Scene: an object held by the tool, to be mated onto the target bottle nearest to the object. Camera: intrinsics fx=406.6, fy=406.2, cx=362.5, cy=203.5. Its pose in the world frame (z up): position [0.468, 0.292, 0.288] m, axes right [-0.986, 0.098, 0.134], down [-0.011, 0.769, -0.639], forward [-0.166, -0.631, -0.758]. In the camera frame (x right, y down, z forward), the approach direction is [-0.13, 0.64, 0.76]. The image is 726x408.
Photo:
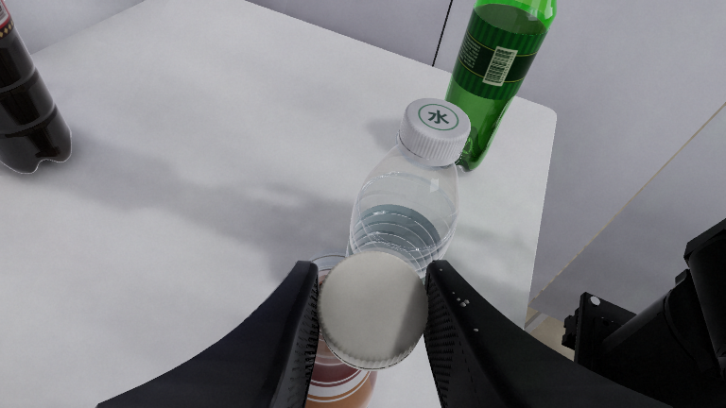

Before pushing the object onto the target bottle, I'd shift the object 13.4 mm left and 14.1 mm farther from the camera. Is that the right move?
Not yet. Tilt the object's top 4° right and 11° farther from the camera, pivoting on its leading end. Then make that move, and guide it straight on.
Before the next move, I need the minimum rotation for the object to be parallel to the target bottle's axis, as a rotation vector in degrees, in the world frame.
[10, -8, 0]
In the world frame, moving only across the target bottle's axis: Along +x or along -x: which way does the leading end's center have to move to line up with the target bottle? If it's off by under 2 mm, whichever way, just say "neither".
+x
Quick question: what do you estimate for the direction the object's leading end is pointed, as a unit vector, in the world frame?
[-0.13, -0.17, -0.98]
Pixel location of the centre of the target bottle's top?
[338, 278]
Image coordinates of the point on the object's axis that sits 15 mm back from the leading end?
[372, 302]
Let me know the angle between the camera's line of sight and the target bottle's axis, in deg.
30°
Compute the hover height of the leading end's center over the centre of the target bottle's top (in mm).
7.5 mm
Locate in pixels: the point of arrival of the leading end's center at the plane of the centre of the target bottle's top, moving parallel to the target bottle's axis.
[367, 326]
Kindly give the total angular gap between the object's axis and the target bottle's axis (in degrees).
12°
